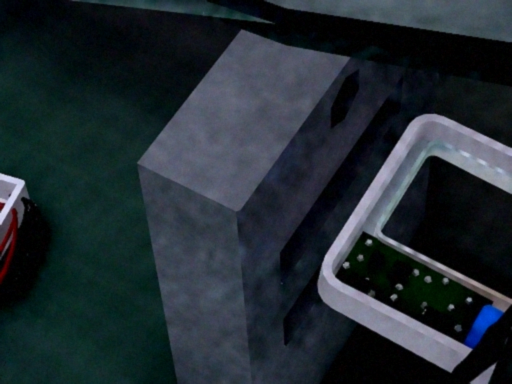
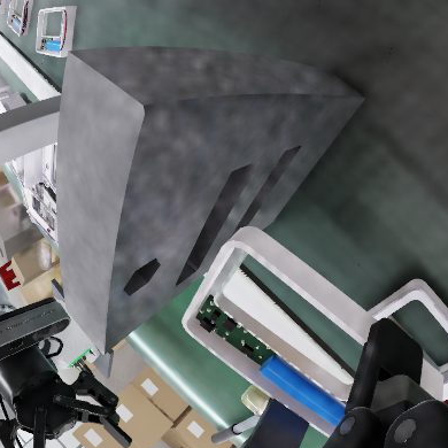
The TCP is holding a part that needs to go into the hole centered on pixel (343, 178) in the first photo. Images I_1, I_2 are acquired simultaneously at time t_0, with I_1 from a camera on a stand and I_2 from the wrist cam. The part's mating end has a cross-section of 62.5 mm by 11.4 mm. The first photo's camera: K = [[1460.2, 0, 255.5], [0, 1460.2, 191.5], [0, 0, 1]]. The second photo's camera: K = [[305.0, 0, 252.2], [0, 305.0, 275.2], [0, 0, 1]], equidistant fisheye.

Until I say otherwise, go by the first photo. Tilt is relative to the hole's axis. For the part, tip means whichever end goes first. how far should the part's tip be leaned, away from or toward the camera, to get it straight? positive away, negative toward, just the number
+7°

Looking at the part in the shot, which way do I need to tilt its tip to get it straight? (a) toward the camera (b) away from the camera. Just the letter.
b

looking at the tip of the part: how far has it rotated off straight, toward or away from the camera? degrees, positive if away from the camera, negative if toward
-7°

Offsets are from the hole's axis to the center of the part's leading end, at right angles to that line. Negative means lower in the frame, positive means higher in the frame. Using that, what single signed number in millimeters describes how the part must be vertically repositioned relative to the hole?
+2.4 mm

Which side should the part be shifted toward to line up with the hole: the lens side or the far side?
the far side

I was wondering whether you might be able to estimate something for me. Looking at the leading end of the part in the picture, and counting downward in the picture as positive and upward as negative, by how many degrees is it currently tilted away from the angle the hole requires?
-3°

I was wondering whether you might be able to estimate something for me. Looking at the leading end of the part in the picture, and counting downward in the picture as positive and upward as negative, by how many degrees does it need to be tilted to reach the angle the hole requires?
+3°
